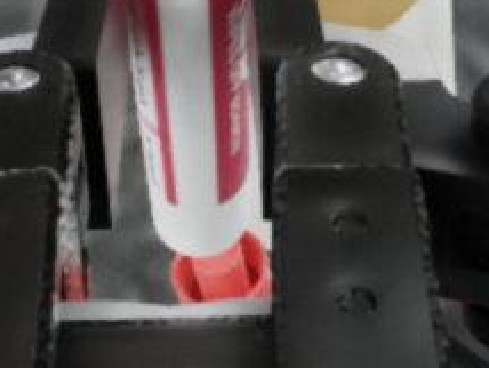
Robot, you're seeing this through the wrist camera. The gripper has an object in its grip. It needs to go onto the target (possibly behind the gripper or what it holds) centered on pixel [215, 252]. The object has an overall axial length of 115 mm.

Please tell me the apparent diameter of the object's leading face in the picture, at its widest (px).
96

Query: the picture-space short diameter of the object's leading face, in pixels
88

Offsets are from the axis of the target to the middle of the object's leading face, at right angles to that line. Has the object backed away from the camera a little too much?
No

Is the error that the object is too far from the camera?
No

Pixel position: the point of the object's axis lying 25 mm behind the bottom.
(196, 144)

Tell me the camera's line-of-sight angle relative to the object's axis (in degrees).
26

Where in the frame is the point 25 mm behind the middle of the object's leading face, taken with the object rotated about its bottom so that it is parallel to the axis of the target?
(175, 124)

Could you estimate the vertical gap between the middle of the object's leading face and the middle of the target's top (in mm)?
16.9

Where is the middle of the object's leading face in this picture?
(201, 213)

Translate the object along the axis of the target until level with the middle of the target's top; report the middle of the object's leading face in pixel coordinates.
(216, 266)

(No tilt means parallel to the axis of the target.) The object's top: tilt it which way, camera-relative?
Away from the camera.

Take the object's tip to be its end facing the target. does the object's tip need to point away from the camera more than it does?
no

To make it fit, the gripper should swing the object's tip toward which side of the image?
Right
